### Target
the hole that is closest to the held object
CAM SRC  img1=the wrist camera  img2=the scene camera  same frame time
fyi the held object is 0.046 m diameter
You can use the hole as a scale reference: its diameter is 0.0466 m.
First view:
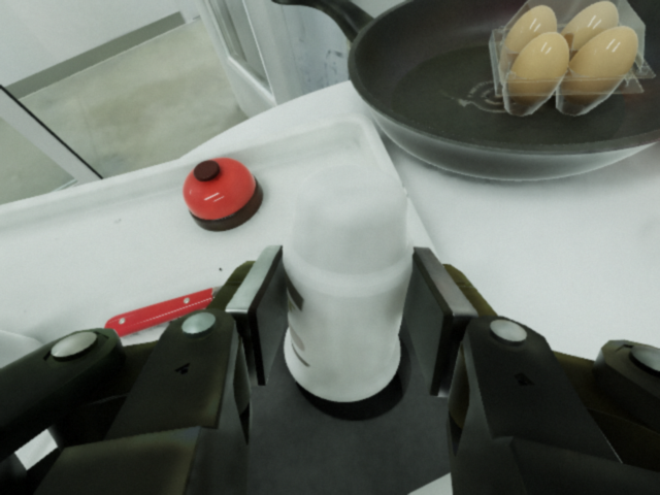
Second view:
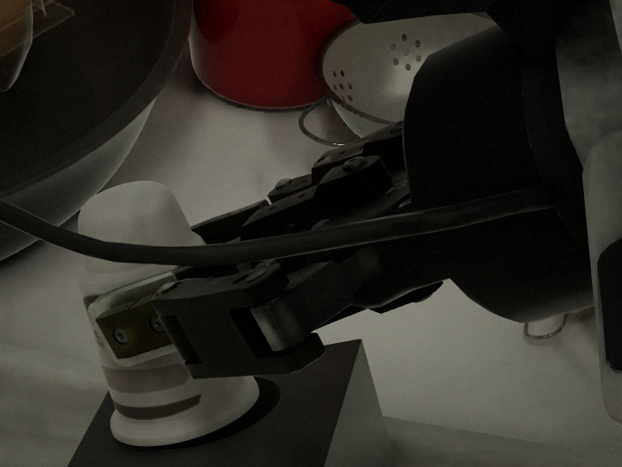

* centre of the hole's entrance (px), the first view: (350, 357)
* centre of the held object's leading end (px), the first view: (341, 343)
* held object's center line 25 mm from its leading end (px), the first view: (344, 300)
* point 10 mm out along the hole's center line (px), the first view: (352, 341)
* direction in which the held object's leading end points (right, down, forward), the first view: [-0.01, 0.80, 0.60]
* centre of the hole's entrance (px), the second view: (205, 411)
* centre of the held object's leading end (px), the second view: (185, 409)
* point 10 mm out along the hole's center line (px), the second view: (197, 382)
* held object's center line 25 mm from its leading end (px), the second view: (163, 335)
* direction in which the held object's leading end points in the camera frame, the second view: [0.24, 0.91, 0.32]
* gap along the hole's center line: 2.6 mm
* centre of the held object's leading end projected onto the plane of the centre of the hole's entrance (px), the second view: (187, 417)
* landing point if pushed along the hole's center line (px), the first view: (341, 347)

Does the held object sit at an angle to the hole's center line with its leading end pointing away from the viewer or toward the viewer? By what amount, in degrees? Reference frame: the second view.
0°

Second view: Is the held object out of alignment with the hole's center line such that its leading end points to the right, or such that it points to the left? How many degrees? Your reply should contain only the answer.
0°

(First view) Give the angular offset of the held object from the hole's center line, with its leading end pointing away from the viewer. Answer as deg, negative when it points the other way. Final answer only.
0
